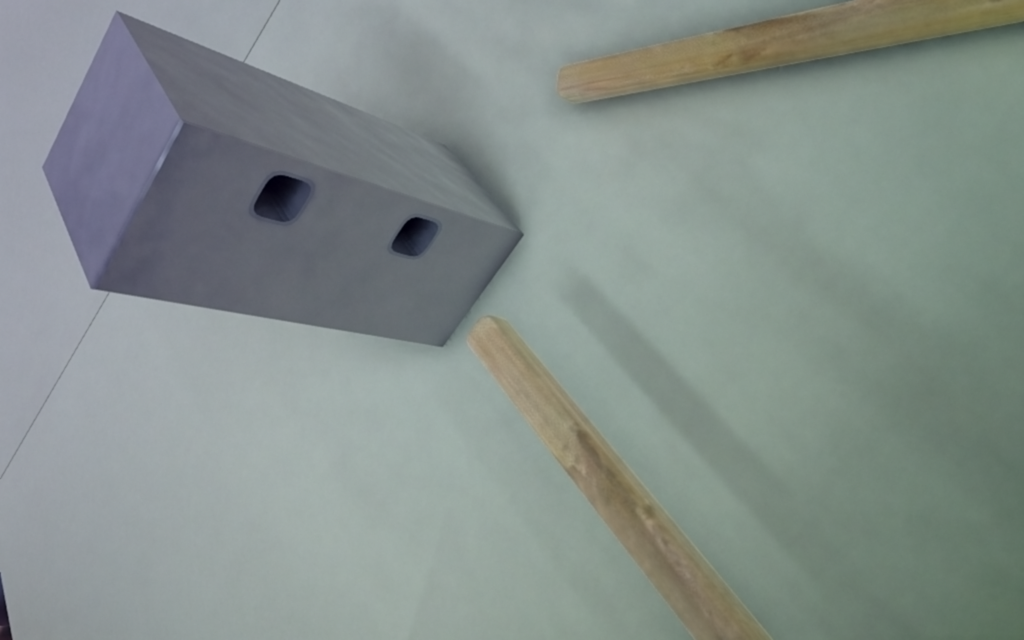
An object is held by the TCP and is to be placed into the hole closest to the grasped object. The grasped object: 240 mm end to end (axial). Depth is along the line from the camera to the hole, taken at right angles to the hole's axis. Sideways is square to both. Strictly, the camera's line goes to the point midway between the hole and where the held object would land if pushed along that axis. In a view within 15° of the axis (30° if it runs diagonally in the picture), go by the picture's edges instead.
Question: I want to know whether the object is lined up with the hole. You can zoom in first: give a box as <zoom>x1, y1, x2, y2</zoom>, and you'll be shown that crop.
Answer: <zoom>280, 30, 650, 400</zoom>
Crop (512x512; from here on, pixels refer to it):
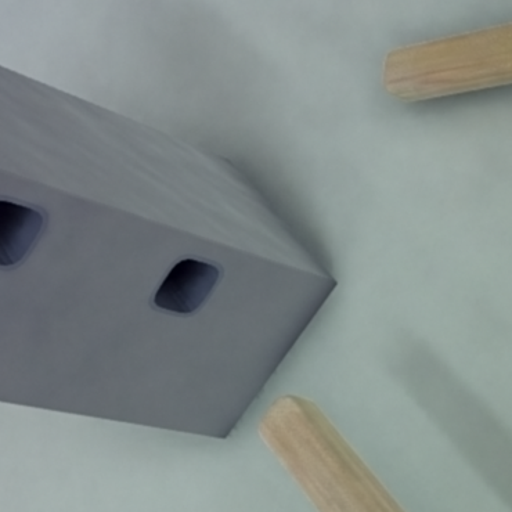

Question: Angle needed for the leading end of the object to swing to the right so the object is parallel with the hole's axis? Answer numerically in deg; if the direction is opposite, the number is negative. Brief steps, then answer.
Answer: Leading end at [281, 411]
10 mm back along its center line: [321, 461]
If it were straight, that would be at [320, 462]
The difference has a component of 1.4 px to the right
At about 7.84 px/mm, that's 1.4 / 7.84 = 0.2 mm
Its tail end leans asin(0.2 / 10) = 1° that way, so its leading end points to the left
=> 1

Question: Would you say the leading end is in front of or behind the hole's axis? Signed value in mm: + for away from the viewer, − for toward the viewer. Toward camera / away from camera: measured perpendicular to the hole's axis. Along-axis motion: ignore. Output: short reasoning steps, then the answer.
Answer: Leading end at [281, 411], hole at [186, 286]
Gap along the axis ≈ 32.0 mm
Pushed straight in, it lands at [173, 269]
Its miss has a component of 22.0 px toward the viewer
Scale that way ≈ 4.63 px/mm
Offset = 22.0 / 4.63 = 4.8 mm
=> -4.8

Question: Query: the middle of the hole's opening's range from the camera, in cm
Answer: 18.8 cm

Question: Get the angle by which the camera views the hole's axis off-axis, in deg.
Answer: 48

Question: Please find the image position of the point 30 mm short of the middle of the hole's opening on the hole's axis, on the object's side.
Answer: [286, 417]
